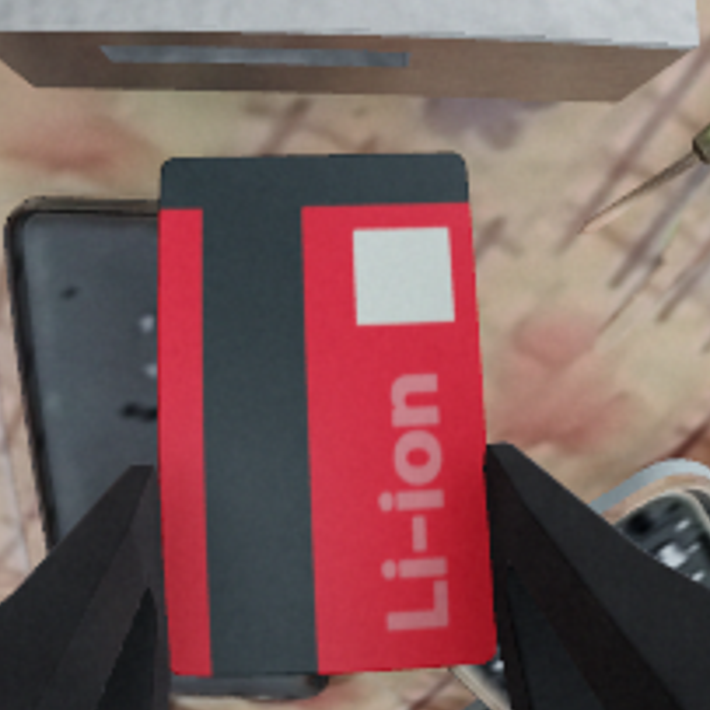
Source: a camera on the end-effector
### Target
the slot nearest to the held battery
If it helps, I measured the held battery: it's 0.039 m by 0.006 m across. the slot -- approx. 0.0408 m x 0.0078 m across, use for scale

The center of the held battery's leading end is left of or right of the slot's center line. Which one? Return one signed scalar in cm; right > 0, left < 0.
0.81
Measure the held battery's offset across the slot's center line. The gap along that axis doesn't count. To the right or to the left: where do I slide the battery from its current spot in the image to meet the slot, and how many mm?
To the left, 8.1 mm
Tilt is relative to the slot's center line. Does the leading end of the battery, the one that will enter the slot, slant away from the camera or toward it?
away
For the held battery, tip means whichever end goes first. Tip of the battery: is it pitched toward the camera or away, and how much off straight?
Away, 10°
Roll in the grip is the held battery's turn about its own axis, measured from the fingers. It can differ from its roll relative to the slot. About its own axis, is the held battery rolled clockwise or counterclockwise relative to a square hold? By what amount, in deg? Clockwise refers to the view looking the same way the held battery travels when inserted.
Clockwise, 1°
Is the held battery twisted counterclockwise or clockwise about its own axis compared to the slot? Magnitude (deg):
Clockwise, 1°
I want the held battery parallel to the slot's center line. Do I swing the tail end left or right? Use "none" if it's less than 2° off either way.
Left
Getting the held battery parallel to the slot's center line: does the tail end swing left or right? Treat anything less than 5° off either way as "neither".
neither
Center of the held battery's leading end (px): x=313, y=161
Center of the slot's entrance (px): x=255, y=56
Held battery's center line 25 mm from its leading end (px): x=319, y=355
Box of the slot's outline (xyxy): [97, 45, 412, 67]
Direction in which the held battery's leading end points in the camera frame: [-0.04, -0.95, 0.32]
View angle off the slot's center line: 75°
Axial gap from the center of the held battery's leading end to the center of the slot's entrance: 1.38 cm
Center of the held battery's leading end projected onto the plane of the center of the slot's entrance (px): x=316, y=58
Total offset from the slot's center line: 0.81 cm
